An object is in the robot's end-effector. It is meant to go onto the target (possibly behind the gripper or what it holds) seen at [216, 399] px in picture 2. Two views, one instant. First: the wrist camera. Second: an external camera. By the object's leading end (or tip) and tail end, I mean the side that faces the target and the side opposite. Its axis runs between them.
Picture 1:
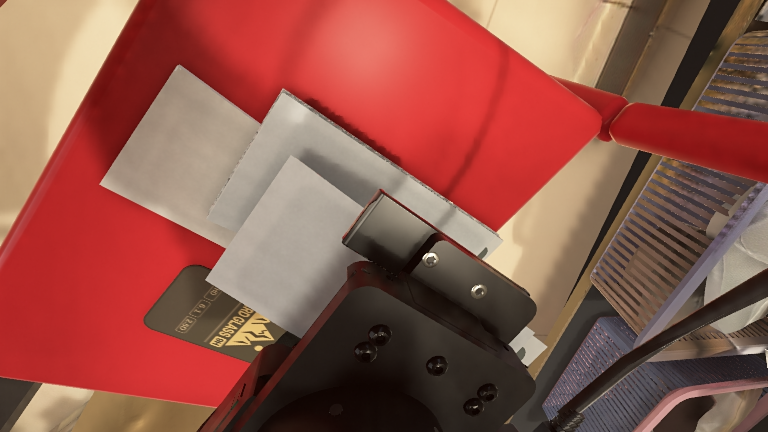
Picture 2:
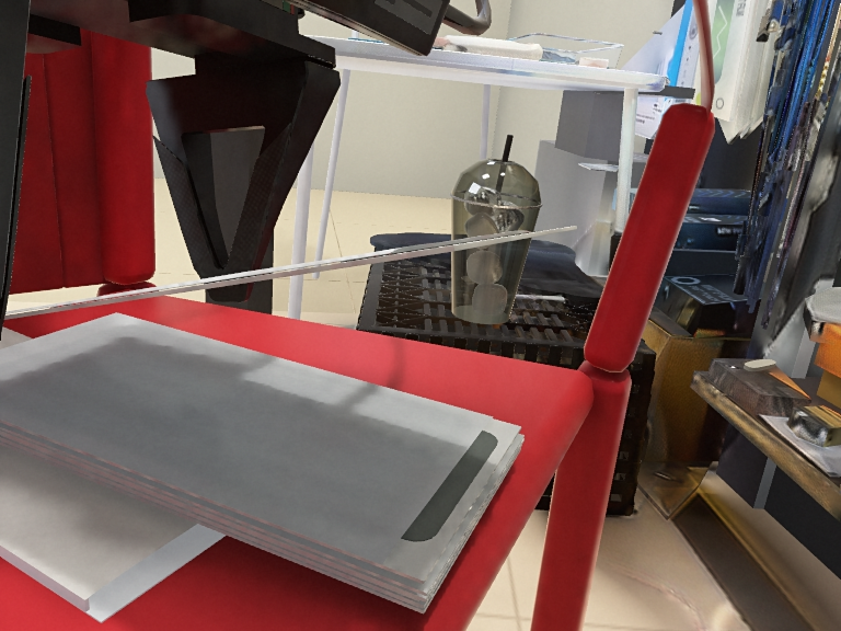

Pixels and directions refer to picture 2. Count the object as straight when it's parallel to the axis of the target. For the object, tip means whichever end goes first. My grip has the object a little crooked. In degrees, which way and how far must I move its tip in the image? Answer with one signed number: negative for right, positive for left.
10°
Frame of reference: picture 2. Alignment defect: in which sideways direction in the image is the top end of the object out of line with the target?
Left
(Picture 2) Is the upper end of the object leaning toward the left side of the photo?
Yes
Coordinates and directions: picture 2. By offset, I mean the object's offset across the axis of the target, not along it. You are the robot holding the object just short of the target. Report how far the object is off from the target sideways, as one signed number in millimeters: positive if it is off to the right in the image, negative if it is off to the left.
-2.8 mm
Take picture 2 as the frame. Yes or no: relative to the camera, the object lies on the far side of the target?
No
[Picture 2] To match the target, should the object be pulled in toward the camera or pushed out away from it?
Pushed out
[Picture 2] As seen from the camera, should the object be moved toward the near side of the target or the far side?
far
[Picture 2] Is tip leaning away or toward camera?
toward
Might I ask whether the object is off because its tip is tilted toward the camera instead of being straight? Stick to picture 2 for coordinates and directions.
Yes
